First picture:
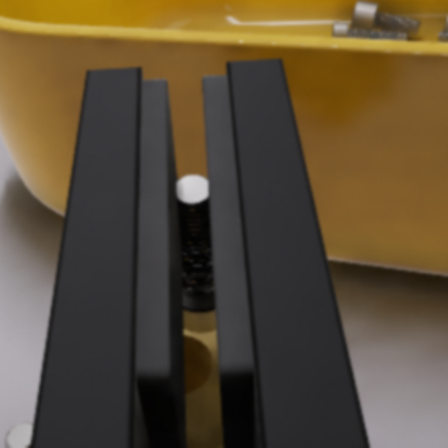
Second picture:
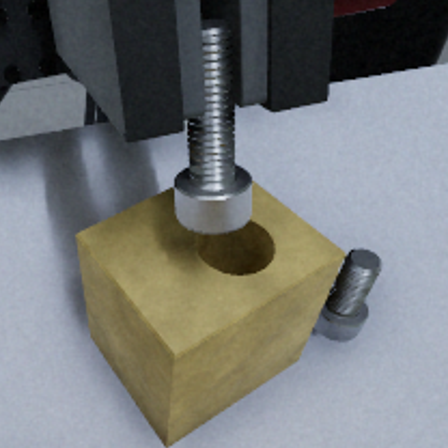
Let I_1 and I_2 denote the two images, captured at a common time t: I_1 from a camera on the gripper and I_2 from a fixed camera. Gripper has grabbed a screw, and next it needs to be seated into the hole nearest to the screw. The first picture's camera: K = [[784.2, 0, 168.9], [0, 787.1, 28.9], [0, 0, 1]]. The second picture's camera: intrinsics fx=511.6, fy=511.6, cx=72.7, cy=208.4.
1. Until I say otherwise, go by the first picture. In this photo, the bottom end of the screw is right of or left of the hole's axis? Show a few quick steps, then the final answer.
Leading end at (201, 304), hole at (174, 364)
Gap along the axis ≈ 9.8 mm
Pushed straight in, it lands at (206, 353)
Its miss has a component of 33.5 px right
Scale that way ≈ 6.48 px/mm
Offset = 33.5 / 6.48 = 5.2 mm
Answer: right
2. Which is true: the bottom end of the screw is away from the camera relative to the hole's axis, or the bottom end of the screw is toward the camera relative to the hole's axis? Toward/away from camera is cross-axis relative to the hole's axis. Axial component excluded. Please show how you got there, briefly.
The first picture: leading end at (201, 304), hole at (174, 364)
The second picture: leading end at (213, 215), hole at (234, 244)
Let g be the gap along the axis, d the offset away from the first picture's camera, and s the offset to the right in the first picture
s ≈ 5.2 mm
In the first picture it looks 7.7 mm out along the axis: 0.69 g + 0.72 d - 0.02 s = 7.7
In the second picture it looks 3.3 mm out along the axis: 0.65 g - 0.63 d - 0.42 s = 3.3
Solving: g = 9.8 mm, d = 1.4 mm
Answer: away
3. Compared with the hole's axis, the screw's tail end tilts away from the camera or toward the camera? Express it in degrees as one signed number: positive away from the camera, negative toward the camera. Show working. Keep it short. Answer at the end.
Leading end at (201, 304)
20 mm back along its center line: (194, 218)
If it were straight, that would be at (190, 193)
The difference has a component of 22.0 px toward the camera
At about 4.39 px/mm, that's 22.0 / 4.39 = 5.0 mm
Its tail end leans asin(5.0 / 20) = 14° that way, so its leading end points away from the camera
Answer: -14
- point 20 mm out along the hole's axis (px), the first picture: (161, 259)
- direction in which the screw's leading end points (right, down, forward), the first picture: [0.07, 0.79, 0.61]
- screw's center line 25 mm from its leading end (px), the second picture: (208, 33)
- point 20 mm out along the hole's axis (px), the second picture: (254, 143)
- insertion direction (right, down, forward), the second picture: [0.10, 0.69, 0.72]
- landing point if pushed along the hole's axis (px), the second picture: (207, 259)
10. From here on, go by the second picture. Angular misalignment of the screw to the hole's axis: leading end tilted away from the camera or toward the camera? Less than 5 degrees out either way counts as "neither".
toward
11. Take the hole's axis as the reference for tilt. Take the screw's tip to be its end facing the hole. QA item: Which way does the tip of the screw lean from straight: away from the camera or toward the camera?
The tip leans 12° toward the camera.
